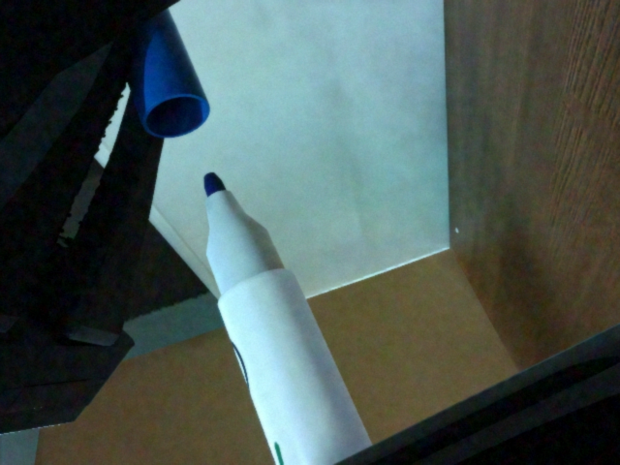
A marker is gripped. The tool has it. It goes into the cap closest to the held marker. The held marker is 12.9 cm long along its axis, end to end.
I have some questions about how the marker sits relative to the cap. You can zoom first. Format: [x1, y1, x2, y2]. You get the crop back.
[20, 0, 340, 320]
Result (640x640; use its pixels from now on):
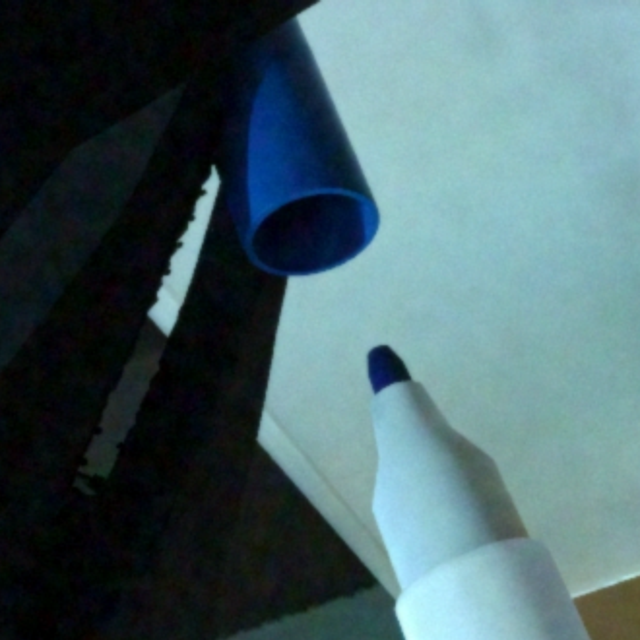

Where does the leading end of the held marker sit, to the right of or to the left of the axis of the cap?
right

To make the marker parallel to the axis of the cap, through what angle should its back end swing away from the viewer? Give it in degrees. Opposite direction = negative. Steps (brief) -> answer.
If it were straight, the marker would be seen about 62° from end-on
It's seen about 57° from end-on
Its back end leans 62 - 57 = 5° toward the viewer, so its leading end points away from the viewer
So: +5

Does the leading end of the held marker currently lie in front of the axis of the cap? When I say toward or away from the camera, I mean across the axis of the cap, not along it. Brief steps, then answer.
Leading end at [377, 347], cap at [313, 234]
Gap along the axis ≈ 16.8 mm
Pushed straight in, it lands at [327, 219]
Its miss has a component of 10.1 px toward the viewer
Scale that way ≈ 5.49 px/mm
Offset = 10.1 / 5.49 = 1.8 mm
So: yes

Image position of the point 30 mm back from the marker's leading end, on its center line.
[482, 602]

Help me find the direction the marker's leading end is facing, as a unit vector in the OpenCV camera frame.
[-0.40, -0.84, 0.38]
